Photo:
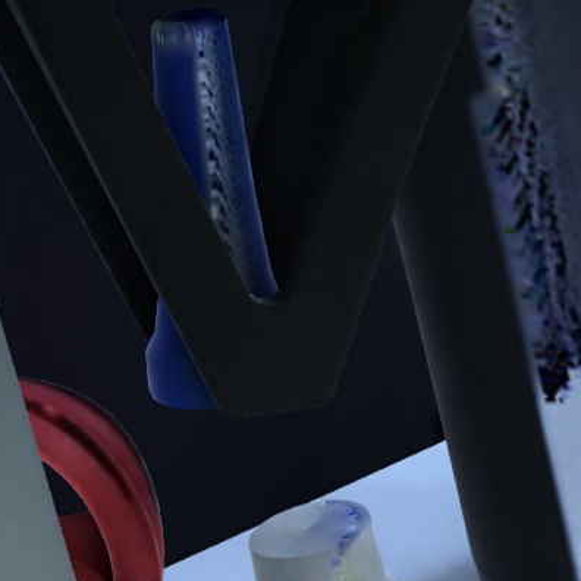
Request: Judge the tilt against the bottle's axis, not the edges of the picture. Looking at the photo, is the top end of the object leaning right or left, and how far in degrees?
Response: Right, 6°
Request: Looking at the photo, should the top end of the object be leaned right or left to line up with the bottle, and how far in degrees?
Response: Left, 6°
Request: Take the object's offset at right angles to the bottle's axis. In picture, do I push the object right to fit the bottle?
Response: Yes
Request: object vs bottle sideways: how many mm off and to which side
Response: 5.1 mm, left
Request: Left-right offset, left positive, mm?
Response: 5.1 mm
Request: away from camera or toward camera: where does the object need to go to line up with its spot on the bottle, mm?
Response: toward camera, 3.3 mm
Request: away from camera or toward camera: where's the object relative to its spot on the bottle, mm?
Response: away from camera, 3.3 mm
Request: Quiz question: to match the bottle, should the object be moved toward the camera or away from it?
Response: Toward it
